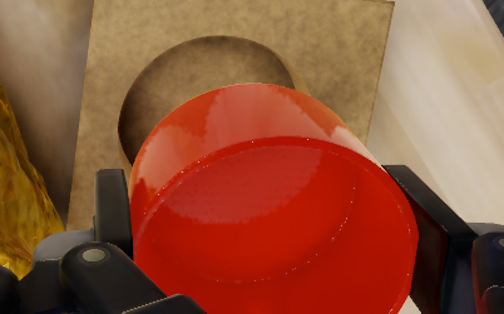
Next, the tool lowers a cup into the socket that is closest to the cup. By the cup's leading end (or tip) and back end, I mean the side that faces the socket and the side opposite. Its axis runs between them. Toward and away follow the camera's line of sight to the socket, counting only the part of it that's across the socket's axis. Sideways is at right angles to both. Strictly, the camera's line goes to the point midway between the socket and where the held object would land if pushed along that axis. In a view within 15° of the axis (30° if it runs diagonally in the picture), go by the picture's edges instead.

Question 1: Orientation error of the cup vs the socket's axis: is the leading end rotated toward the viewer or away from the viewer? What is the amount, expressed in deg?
8° toward

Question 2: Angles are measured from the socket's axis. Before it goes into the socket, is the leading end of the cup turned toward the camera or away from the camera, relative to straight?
toward

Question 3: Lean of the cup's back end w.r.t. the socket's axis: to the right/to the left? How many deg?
5° left

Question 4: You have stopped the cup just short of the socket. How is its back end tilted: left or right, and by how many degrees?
Left, 5°

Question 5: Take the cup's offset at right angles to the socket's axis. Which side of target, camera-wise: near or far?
Far.

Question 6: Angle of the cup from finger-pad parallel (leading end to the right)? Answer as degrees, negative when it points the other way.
1

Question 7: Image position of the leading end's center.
[244, 188]

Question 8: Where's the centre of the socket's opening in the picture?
[217, 134]

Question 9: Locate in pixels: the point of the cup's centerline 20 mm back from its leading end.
[260, 233]

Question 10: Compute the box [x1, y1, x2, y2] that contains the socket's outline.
[118, 36, 316, 226]

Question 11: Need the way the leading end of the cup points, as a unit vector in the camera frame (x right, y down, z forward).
[-0.03, -0.35, 0.94]

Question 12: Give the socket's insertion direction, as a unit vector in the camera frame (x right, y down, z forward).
[-0.04, -0.18, 0.98]

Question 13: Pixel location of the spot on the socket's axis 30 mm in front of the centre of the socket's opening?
[235, 166]

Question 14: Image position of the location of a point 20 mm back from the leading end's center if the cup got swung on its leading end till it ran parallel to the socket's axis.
[262, 220]

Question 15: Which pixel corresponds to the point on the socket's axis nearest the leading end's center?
[239, 174]

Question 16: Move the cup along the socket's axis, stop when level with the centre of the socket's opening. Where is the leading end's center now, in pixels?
[221, 145]

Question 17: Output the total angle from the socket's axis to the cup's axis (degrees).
10
